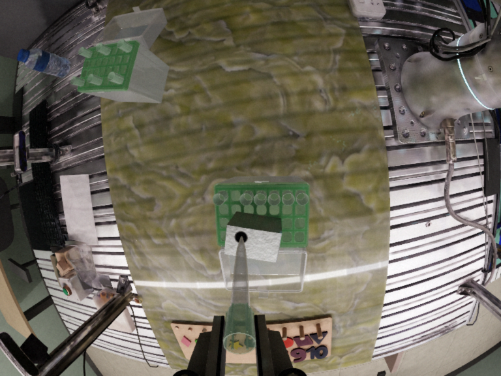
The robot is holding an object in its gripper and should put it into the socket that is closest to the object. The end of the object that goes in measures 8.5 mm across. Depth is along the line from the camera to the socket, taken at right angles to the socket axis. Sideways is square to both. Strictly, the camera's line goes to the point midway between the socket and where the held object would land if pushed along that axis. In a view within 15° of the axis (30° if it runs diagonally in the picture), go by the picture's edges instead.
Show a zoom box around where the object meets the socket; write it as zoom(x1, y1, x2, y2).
zoom(180, 180, 280, 280)
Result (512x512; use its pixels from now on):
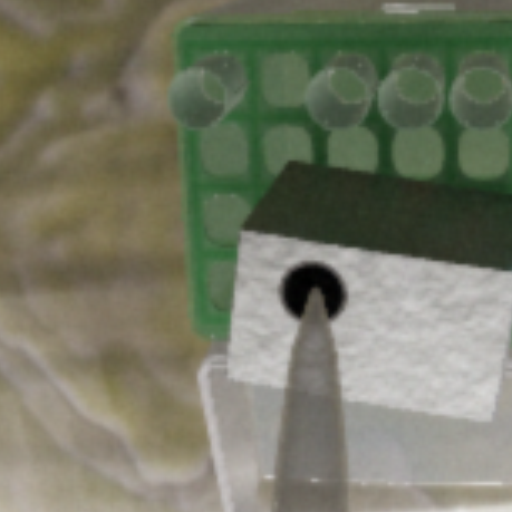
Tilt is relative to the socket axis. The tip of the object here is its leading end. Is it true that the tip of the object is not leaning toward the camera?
Yes
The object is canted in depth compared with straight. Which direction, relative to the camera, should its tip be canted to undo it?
Toward the camera
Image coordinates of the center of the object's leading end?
(315, 291)
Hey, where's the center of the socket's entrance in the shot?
(313, 293)
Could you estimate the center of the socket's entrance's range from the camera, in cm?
24.1 cm
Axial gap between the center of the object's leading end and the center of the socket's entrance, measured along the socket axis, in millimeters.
2.3 mm
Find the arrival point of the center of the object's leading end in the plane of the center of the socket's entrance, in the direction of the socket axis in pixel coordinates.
(317, 287)
